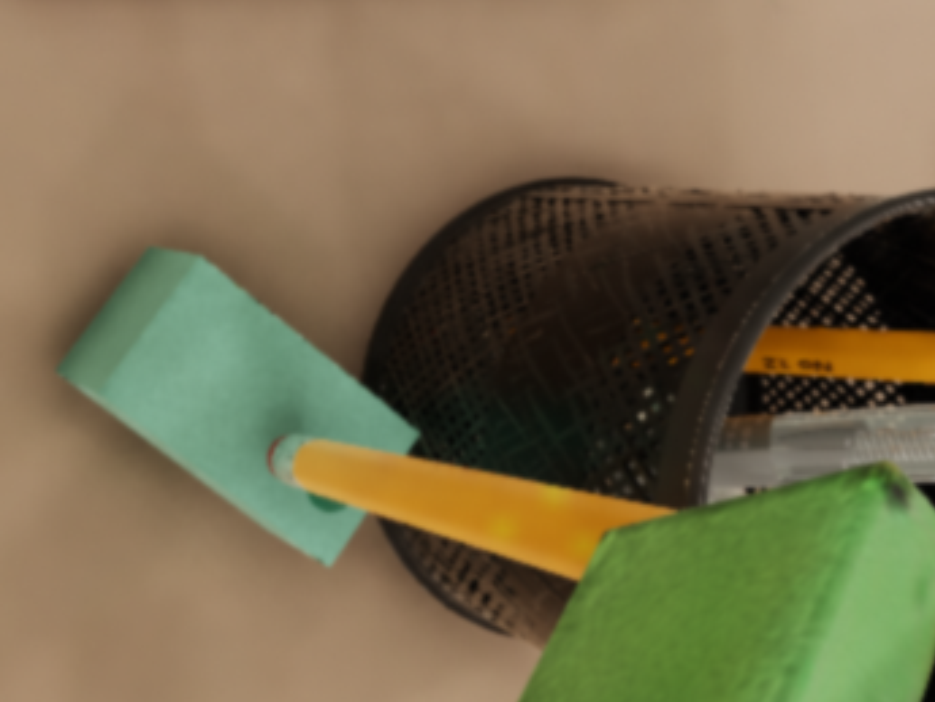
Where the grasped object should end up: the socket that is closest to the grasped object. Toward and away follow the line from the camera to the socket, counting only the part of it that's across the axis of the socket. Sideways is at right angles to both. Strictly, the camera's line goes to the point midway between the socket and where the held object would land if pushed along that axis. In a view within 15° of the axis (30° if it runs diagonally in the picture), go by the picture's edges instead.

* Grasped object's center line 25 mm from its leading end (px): (333, 469)
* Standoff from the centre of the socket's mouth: 2 mm
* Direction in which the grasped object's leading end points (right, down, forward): [-0.29, 0.13, 0.95]
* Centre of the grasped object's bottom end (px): (288, 458)
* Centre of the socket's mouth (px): (332, 484)
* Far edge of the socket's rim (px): (355, 495)
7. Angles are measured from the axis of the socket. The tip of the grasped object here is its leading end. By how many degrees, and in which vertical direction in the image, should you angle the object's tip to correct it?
3° up
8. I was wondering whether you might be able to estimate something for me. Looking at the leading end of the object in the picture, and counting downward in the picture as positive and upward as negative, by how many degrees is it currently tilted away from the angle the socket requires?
+3°
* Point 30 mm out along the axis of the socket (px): (417, 525)
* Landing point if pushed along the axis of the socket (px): (283, 455)
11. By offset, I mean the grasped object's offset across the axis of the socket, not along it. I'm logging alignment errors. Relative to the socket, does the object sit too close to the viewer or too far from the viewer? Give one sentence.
It sits too close to the viewer.
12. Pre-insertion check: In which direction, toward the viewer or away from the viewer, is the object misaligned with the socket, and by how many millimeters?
Toward the viewer, 9 mm
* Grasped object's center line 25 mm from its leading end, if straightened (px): (354, 489)
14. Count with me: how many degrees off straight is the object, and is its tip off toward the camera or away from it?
9 degrees, away from the camera.
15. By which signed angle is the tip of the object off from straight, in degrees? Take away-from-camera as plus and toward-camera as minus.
+9°
